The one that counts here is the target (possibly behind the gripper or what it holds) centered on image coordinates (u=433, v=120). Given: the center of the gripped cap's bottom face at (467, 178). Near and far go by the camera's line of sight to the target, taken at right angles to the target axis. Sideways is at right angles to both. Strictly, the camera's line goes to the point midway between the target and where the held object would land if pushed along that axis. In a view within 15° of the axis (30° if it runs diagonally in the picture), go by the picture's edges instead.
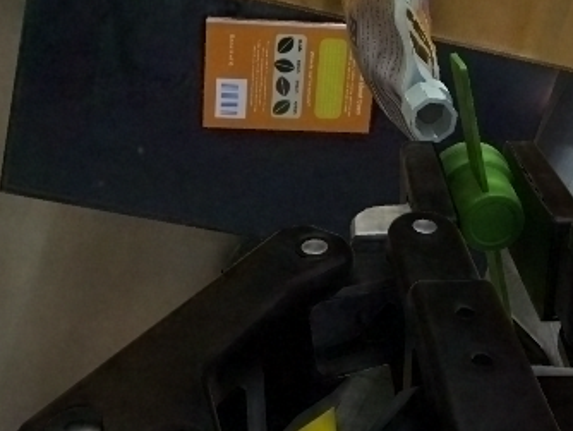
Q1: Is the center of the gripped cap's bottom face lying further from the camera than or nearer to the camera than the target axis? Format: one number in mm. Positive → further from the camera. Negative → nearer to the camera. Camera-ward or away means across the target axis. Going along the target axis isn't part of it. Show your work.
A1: Leading end at (467, 178), target at (433, 120)
Gap along the axis ≈ 28.3 mm
Pushed straight on, it lands at (439, 129)
Its miss has a component of 10.8 px further from the camera
Scale that way ≈ 3.6 px/mm
Offset = 10.8 / 3.6 = 3.0 mm
So: 3.0
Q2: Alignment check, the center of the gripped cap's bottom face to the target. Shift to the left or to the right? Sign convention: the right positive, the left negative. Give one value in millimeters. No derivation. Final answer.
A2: -0.1
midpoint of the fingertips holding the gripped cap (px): (464, 181)
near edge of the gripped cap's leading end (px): (448, 146)
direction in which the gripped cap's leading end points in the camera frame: [-0.10, -0.33, 0.94]
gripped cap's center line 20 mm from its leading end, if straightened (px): (493, 223)
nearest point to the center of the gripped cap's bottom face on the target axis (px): (460, 168)
